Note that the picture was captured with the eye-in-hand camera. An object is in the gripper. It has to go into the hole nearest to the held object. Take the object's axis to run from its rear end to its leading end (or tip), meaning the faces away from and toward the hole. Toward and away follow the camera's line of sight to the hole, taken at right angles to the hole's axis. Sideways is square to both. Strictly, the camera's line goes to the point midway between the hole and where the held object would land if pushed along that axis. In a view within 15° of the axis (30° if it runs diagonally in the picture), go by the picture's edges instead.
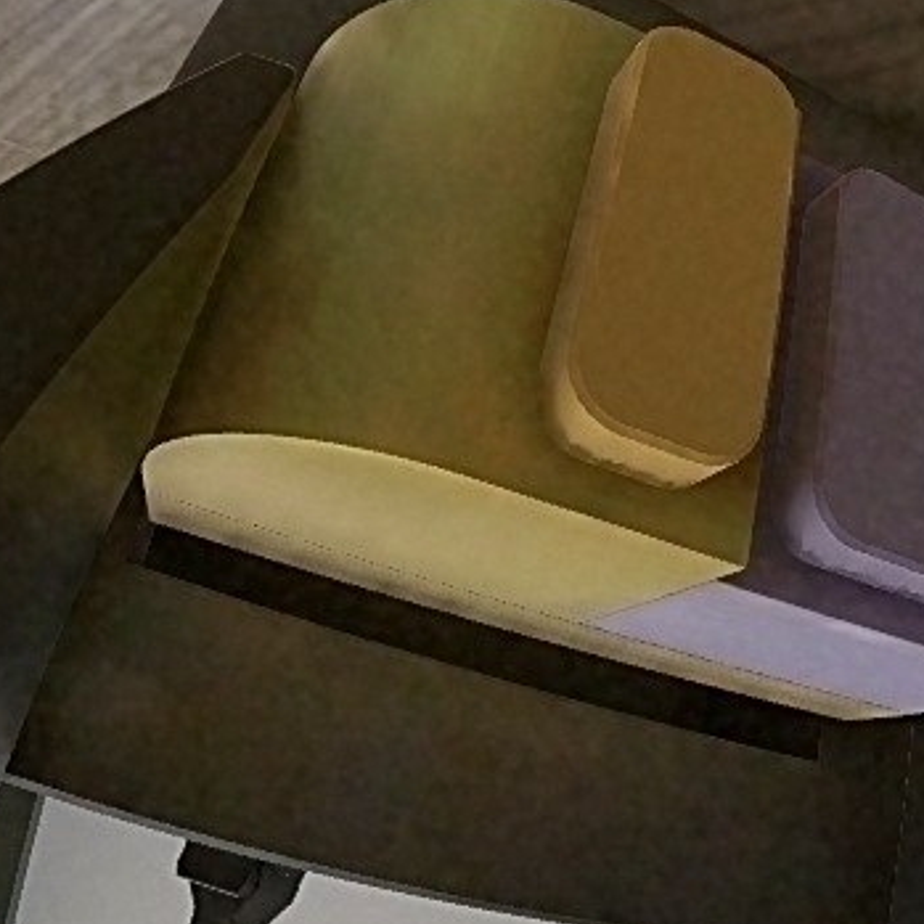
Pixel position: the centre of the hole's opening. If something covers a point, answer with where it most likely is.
(547, 502)

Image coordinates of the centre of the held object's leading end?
(573, 459)

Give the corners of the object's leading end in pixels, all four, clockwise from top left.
(278, 182), (878, 418), (845, 720), (150, 521)

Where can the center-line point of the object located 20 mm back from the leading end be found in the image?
(683, 379)

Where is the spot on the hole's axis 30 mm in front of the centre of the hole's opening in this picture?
(740, 364)

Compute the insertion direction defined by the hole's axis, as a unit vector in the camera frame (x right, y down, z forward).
[-0.41, 0.29, 0.86]

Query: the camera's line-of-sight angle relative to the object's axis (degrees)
28

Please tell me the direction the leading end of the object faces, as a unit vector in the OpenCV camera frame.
[-0.36, 0.24, 0.90]

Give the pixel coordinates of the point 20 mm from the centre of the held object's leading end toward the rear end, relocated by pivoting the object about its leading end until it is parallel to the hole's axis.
(696, 366)

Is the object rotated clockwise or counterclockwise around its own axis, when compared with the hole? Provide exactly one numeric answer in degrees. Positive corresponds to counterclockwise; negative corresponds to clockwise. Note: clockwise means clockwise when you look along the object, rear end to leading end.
0

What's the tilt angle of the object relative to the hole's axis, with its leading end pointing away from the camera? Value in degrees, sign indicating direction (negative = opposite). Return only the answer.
5

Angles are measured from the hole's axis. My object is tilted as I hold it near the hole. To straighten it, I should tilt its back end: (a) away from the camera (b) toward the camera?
a

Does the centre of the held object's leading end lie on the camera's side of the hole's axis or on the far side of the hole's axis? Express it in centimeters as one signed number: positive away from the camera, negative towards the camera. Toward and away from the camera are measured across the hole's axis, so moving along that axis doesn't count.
0.2
